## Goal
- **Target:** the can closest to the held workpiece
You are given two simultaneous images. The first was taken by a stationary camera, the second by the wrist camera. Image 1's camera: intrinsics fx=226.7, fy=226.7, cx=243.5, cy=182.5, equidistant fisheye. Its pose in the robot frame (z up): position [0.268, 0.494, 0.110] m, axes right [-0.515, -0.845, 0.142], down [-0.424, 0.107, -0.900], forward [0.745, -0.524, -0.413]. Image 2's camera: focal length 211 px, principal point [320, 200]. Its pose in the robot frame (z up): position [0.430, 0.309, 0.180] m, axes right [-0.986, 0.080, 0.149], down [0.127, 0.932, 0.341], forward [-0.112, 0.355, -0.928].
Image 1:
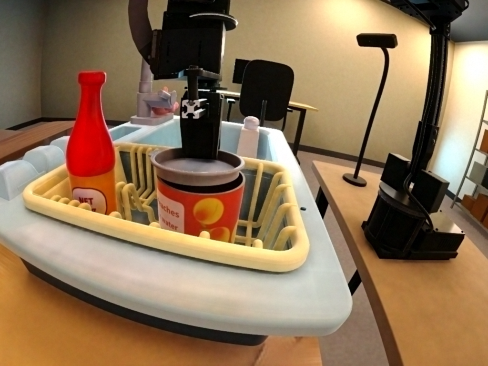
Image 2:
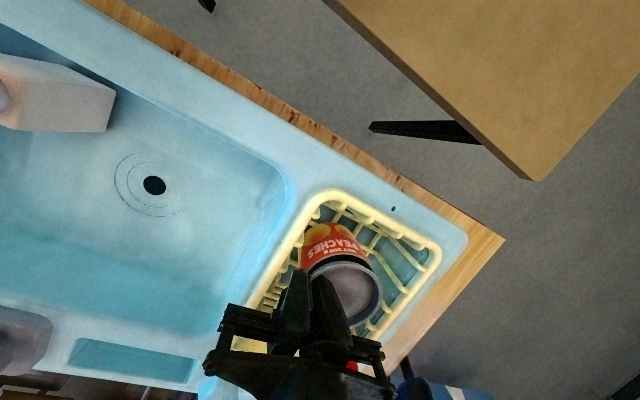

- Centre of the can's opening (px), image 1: [201, 173]
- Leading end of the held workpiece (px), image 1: [197, 169]
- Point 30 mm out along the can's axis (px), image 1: [204, 132]
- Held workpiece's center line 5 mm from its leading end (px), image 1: [197, 162]
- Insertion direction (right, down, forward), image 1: [-0.14, 0.90, 0.41]
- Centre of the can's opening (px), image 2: [338, 285]
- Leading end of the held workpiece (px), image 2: [339, 291]
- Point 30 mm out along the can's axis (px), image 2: [349, 317]
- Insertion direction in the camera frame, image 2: [-0.15, -0.34, 0.93]
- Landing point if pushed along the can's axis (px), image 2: [338, 288]
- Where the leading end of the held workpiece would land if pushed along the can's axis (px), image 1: [196, 173]
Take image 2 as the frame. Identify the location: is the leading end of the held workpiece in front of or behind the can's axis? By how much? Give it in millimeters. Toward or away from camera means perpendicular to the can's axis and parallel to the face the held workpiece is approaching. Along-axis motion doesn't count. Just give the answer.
2.9 mm behind
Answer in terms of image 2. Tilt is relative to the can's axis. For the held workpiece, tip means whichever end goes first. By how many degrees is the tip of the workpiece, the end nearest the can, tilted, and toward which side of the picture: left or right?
4° to the right
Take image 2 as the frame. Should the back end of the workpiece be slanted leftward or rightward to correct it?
It should be slanted rightward.
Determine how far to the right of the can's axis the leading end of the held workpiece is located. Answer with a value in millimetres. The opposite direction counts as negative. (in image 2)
-0.9
